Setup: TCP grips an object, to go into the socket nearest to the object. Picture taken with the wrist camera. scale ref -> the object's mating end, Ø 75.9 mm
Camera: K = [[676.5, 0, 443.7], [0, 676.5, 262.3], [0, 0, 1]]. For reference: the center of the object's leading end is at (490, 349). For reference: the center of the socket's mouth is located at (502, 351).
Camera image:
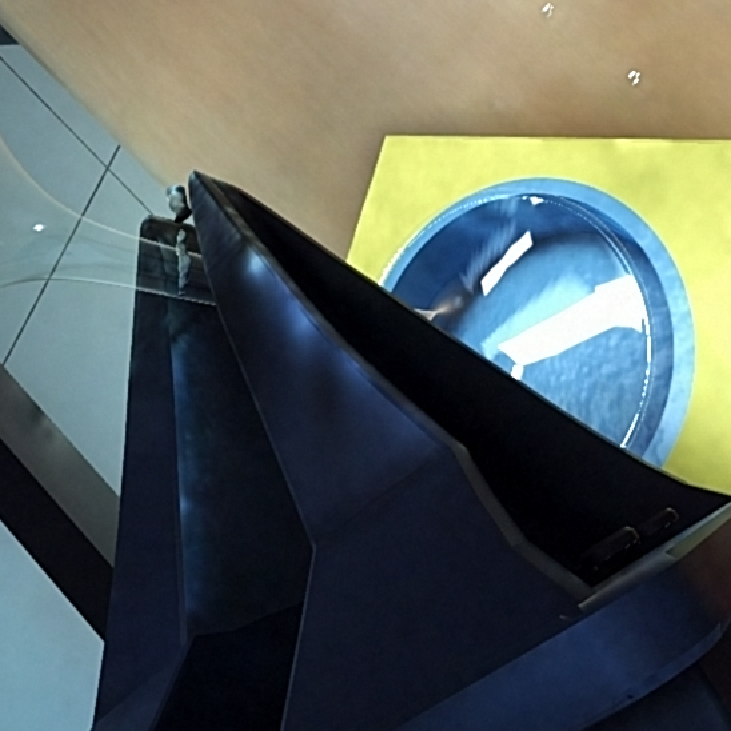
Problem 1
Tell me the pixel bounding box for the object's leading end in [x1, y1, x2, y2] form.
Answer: [362, 191, 657, 524]

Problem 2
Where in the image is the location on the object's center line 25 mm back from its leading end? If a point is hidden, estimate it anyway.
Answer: (429, 335)

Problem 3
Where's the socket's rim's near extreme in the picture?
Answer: (663, 412)

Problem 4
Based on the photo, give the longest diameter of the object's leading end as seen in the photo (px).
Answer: 336 px

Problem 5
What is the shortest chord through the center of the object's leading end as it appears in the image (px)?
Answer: 292 px

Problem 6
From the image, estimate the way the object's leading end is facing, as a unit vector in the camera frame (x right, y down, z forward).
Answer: [0.54, 0.21, 0.81]

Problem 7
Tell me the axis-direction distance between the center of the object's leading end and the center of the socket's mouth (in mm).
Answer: 4.5 mm

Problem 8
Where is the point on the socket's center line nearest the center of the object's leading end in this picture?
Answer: (492, 348)

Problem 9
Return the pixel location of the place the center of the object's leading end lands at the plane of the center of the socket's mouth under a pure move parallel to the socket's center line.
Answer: (500, 352)

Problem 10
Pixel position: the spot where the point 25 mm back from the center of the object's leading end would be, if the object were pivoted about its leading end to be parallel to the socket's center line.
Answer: (427, 325)

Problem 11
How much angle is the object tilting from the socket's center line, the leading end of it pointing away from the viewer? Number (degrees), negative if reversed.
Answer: 3

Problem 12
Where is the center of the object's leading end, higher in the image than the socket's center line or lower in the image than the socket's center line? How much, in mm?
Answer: lower, 0.3 mm

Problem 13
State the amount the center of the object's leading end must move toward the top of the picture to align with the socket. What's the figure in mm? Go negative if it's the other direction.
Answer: 0.3
